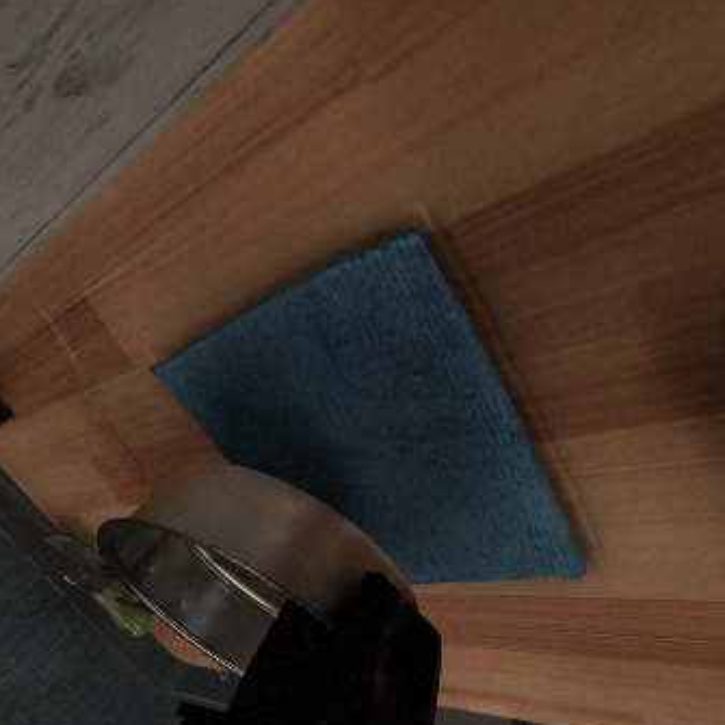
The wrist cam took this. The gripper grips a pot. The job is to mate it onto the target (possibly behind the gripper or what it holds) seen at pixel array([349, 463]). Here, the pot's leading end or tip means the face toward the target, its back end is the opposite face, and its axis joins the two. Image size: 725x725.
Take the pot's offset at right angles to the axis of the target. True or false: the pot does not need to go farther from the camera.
True
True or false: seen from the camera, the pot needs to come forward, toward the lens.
True
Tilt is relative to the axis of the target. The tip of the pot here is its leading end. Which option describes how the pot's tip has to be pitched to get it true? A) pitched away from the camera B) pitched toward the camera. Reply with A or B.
A
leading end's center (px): x=288, y=559
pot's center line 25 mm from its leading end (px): x=246, y=625
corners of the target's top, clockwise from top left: x=149, y=368, x=409, y=205, x=592, y=579, x=319, y=593
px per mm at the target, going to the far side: 2.2
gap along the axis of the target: 28.5 mm
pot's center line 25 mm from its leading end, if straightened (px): x=248, y=621
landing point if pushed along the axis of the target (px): x=325, y=501
